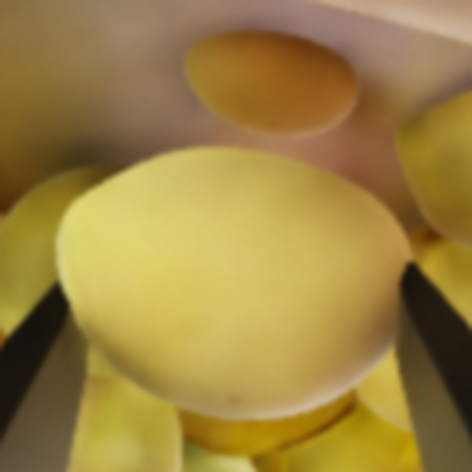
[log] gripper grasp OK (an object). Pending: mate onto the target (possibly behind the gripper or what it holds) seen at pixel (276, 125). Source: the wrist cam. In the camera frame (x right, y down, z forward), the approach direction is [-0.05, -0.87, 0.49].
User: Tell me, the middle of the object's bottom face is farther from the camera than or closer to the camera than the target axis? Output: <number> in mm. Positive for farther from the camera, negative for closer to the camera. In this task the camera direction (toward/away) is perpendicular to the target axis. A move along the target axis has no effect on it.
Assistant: 0.2
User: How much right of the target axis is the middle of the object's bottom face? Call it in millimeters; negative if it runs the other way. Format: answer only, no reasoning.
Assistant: -9.4
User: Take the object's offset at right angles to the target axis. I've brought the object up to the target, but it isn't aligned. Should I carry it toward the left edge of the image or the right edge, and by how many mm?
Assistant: The right edge, 9.4 mm
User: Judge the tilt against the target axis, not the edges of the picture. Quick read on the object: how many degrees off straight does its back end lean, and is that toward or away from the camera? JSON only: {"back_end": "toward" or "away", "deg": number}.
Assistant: {"back_end": "toward", "deg": 18}
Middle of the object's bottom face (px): (238, 266)
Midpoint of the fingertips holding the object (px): (238, 279)
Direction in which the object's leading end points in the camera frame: [-0.03, -0.69, 0.73]
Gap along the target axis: 30.6 mm
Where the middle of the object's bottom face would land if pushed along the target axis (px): (232, 128)
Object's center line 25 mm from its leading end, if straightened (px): (245, 395)
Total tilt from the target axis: 18°
